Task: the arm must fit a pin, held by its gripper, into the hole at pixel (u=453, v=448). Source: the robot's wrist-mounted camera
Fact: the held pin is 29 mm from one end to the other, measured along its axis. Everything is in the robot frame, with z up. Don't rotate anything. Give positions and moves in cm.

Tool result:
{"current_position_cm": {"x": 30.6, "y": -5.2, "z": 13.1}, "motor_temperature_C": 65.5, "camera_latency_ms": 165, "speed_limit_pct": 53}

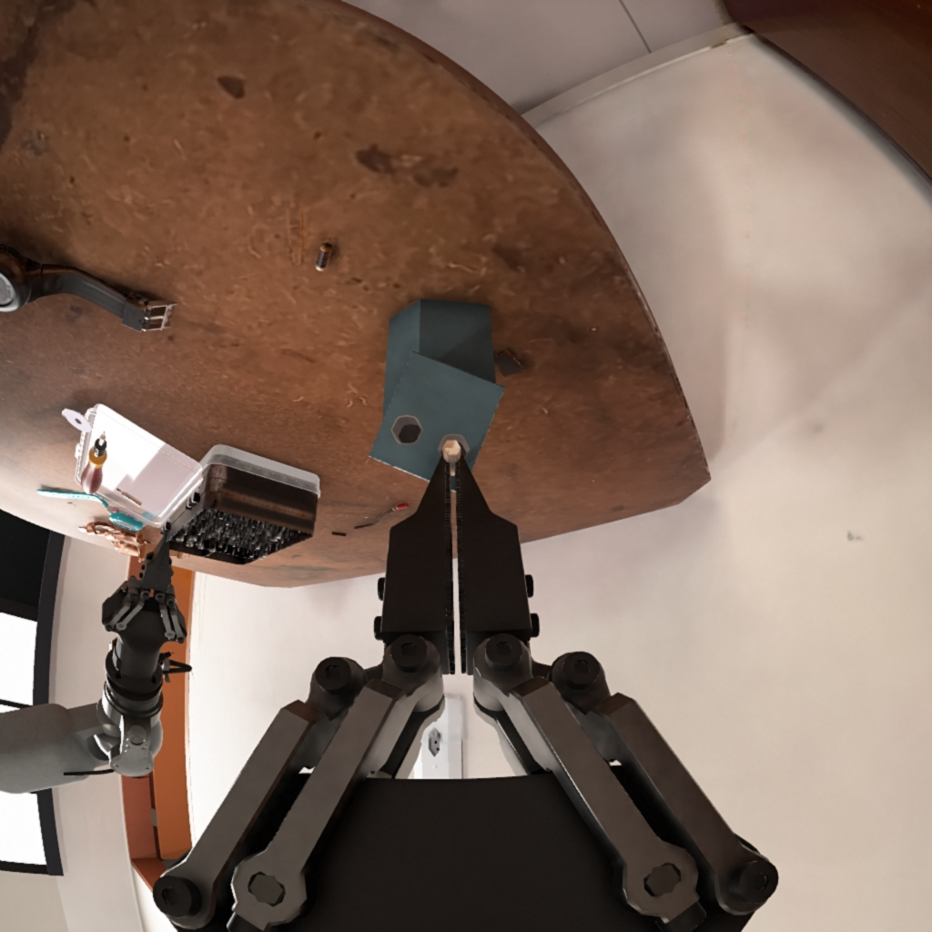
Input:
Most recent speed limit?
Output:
53%

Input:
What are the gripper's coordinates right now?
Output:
{"x": 30.6, "y": -5.2, "z": 13.1}
